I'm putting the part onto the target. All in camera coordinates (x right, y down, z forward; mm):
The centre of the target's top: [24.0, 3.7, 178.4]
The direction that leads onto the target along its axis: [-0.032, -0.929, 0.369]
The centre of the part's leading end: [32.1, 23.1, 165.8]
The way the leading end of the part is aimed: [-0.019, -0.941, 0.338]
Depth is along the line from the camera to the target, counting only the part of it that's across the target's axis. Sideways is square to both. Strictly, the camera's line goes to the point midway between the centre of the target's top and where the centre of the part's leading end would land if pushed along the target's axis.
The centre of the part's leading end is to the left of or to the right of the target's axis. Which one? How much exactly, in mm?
right, 8.0 mm
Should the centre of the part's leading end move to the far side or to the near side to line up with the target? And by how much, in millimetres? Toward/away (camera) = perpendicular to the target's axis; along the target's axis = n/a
far side, 3.2 mm
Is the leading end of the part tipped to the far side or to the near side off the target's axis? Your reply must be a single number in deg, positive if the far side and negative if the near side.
-2
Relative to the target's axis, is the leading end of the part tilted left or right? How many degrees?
right, 1 degree
